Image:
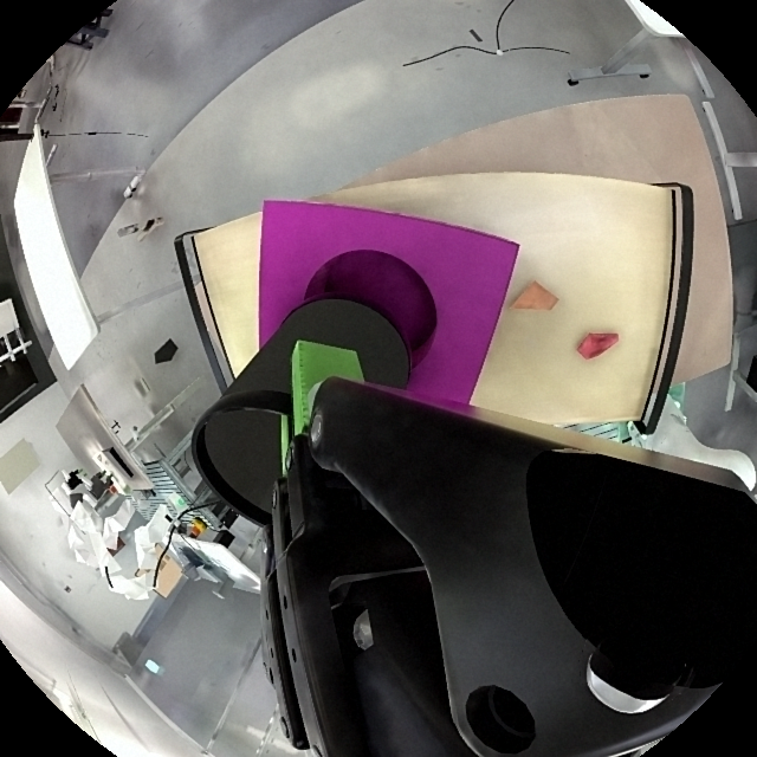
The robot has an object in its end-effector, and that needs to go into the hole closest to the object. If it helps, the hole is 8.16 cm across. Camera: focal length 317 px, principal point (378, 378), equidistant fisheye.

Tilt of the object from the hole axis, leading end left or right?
Left
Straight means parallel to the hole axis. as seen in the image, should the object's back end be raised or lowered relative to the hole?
it should be raised.
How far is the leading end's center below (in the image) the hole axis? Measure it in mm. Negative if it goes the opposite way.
20.3
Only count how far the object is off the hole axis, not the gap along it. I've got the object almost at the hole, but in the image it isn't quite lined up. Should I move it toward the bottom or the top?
top
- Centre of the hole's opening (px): (366, 319)
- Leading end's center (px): (343, 356)
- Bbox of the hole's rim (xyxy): [302, 250, 436, 381]
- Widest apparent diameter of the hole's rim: 138 px
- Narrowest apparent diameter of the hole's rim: 126 px
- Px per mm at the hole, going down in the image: 1.6
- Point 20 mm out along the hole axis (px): (356, 331)
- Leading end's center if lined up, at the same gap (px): (361, 325)
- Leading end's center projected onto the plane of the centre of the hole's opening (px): (348, 349)
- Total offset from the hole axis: 23.5 mm
